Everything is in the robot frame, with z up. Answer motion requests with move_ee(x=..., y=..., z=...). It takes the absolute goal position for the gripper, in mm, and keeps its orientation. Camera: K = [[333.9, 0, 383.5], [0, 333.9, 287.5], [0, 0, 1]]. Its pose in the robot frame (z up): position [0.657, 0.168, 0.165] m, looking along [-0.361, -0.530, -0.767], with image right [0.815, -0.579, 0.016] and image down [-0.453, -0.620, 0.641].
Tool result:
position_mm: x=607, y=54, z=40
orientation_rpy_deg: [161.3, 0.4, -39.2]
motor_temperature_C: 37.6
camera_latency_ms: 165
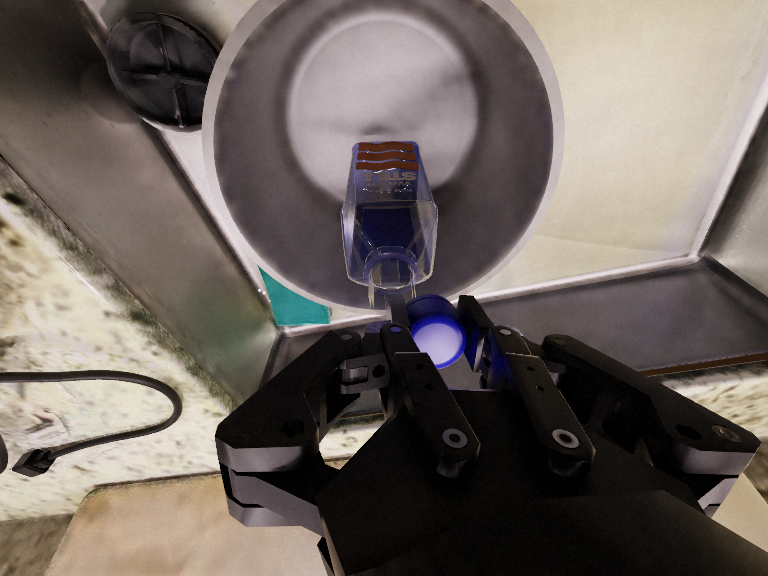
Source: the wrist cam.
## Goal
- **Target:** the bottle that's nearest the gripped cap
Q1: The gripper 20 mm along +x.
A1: move_ee(x=627, y=54, z=40)
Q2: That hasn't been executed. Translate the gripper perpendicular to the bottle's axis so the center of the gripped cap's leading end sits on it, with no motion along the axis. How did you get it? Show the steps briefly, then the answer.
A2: Now at x=607, y=54, z=40
Move by x=-10, y=18, z=0
x: 607 - 10 = 597
y: 54 + 18 = 72
z: 40 + 0 = 40
Final answer: move_ee(x=597, y=72, z=40)
